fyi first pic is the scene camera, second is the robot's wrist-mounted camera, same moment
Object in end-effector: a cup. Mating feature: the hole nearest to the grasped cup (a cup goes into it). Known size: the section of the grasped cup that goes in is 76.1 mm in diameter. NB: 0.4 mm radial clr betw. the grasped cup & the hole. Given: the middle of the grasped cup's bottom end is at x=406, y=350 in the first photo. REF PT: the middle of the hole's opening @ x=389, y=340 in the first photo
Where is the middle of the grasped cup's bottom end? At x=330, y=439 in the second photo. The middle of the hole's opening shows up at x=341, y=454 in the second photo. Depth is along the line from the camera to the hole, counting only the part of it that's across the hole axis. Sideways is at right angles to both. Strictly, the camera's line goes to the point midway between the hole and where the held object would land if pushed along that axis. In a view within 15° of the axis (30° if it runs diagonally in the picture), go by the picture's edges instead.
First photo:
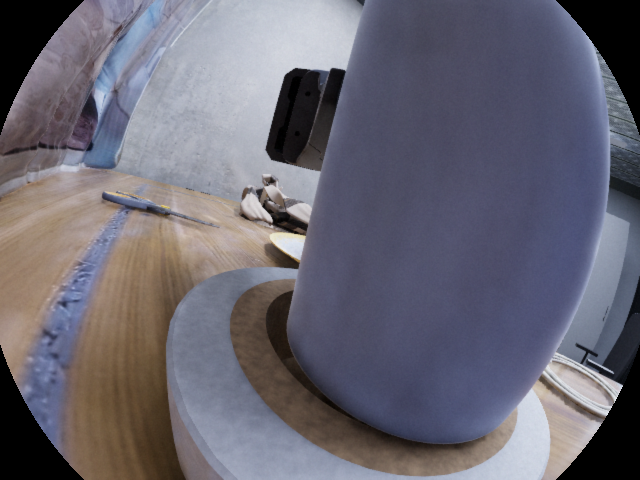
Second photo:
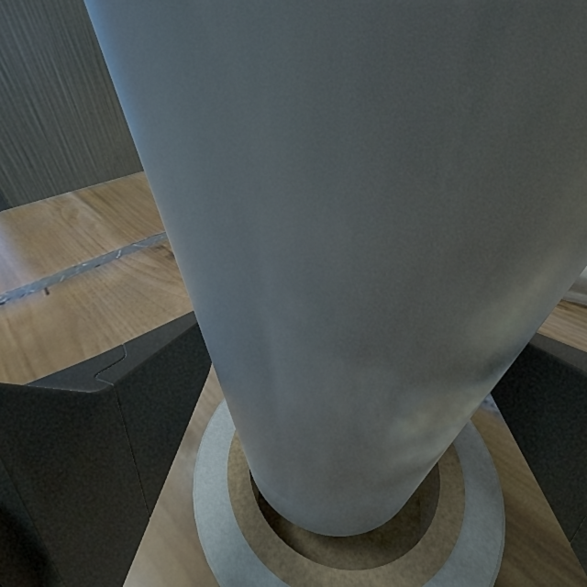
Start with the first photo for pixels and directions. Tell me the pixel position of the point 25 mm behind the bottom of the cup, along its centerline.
x=440, y=271
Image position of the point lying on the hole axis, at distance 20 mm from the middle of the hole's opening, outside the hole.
x=415, y=282
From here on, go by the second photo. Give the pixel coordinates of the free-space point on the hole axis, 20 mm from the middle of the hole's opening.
x=345, y=428
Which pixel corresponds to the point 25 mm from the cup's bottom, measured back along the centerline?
x=335, y=405
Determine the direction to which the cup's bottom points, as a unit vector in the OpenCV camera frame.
[0.01, 0.78, 0.63]
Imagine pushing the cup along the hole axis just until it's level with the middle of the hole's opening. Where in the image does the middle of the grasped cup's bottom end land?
x=330, y=440
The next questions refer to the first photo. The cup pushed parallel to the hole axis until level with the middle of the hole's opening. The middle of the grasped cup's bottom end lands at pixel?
x=404, y=352
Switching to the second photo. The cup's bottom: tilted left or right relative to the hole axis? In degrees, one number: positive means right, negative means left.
-1
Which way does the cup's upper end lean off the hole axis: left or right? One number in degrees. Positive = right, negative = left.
1
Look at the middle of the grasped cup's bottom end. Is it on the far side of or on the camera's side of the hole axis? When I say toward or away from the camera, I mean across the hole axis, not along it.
far side
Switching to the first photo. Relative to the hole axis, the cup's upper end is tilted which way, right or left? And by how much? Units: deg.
1 degree left
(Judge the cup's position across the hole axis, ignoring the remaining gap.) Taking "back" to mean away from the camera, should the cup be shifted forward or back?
back
